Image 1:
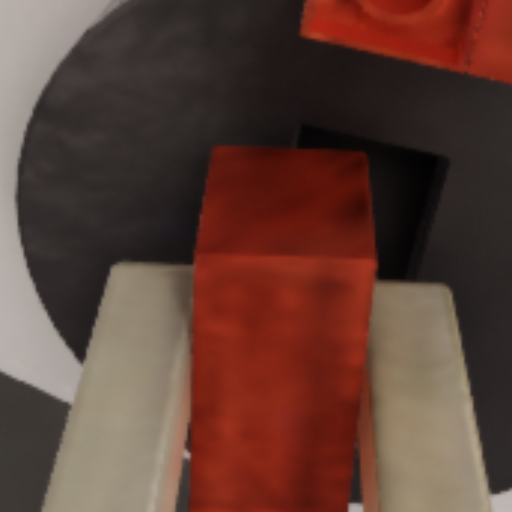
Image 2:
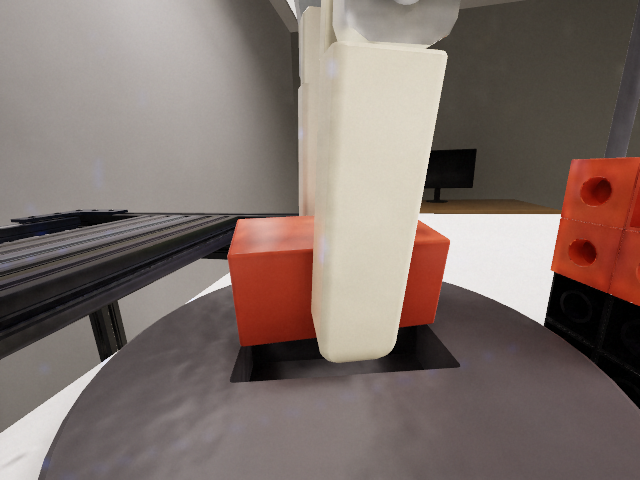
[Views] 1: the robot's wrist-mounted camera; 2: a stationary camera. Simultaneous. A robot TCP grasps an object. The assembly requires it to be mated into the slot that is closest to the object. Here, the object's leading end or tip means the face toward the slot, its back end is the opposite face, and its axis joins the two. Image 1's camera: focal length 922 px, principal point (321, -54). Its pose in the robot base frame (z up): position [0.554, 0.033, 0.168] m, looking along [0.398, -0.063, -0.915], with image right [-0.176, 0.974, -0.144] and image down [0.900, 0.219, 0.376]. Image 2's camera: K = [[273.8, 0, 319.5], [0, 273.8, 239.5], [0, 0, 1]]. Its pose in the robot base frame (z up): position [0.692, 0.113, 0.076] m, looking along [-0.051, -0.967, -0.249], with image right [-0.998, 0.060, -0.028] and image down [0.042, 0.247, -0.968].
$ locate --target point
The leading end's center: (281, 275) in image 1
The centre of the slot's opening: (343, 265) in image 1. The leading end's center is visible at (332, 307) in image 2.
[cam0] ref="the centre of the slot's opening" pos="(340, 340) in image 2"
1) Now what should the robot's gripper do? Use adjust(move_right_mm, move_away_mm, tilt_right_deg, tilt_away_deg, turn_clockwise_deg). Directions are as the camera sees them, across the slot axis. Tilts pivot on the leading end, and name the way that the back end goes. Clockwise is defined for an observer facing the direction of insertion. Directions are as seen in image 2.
adjust(2.3, -11.2, -2, 9, 6)
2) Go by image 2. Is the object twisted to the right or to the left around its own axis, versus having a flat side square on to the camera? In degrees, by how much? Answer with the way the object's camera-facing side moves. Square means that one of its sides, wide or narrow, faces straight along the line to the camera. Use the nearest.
13.2 degrees right
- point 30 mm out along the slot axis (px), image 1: (321, 389)
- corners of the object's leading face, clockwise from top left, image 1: (212, 142), (367, 150), (341, 392), (205, 386)
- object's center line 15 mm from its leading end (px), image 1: (278, 335)
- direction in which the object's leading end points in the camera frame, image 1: [-0.01, -0.38, 0.92]
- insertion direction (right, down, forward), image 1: [0.14, -0.38, 0.92]
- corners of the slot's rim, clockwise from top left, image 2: (249, 321), (417, 311), (462, 367), (227, 383)
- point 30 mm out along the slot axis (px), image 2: (339, 248)
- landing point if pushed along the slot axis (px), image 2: (332, 321)
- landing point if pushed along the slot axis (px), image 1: (286, 256)
